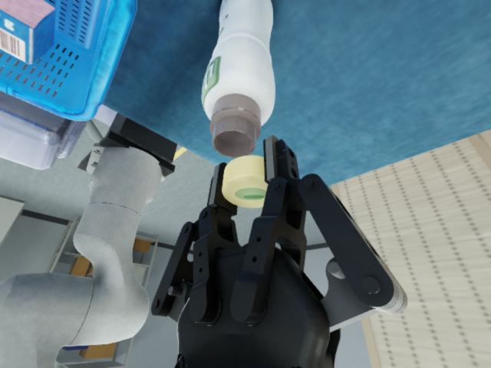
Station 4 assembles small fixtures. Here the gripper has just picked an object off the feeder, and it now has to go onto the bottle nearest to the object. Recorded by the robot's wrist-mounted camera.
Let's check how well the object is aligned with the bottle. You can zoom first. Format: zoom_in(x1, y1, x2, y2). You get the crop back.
zoom_in(160, 80, 310, 230)
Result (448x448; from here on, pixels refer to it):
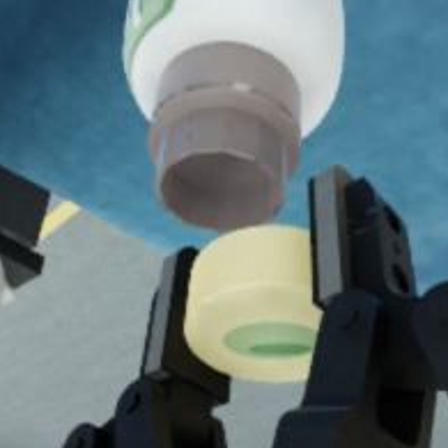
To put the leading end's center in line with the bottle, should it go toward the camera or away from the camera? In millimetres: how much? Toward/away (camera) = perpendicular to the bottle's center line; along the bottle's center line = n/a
Away, 1.2 mm
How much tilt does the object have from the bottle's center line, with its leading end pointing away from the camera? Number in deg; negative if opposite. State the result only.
5
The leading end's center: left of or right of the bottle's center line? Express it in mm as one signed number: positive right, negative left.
15.2
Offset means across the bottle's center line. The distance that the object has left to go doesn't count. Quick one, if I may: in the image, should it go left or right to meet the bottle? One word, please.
left
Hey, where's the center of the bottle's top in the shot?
(219, 194)
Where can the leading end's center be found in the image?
(274, 278)
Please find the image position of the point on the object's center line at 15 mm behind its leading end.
(273, 330)
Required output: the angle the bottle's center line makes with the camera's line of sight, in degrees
50°
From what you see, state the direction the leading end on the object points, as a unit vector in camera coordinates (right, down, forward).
[0.04, -0.81, 0.58]
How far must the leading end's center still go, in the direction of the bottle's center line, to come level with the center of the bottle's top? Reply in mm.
25.9 mm
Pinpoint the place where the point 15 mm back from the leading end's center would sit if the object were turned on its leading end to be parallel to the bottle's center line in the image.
(272, 333)
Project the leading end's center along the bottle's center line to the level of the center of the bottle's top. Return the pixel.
(278, 195)
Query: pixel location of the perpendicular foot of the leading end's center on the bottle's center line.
(211, 277)
